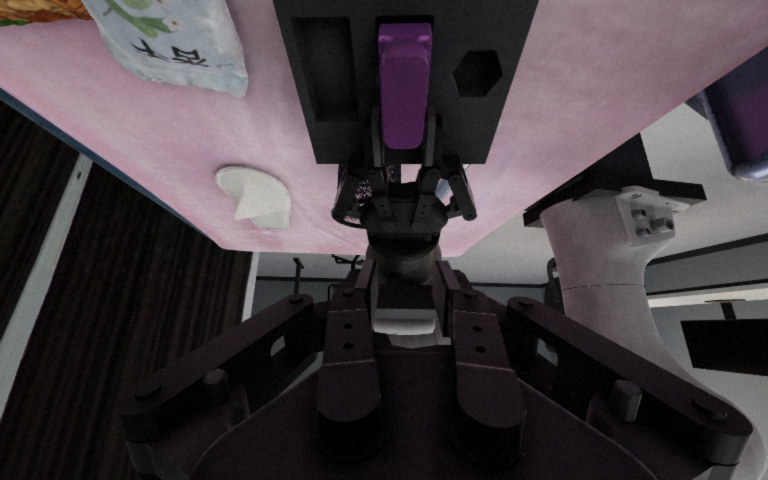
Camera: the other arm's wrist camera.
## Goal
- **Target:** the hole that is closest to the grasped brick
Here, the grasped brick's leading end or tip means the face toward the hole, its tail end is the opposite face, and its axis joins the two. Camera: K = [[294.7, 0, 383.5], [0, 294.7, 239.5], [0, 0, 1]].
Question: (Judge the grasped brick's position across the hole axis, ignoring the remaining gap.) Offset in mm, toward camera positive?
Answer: -1.3 mm

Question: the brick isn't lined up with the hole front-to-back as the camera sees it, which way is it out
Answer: back, away from the camera

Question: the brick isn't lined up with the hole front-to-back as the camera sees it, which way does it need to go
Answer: forward, toward the camera

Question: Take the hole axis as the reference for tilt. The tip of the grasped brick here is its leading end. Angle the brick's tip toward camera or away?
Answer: toward
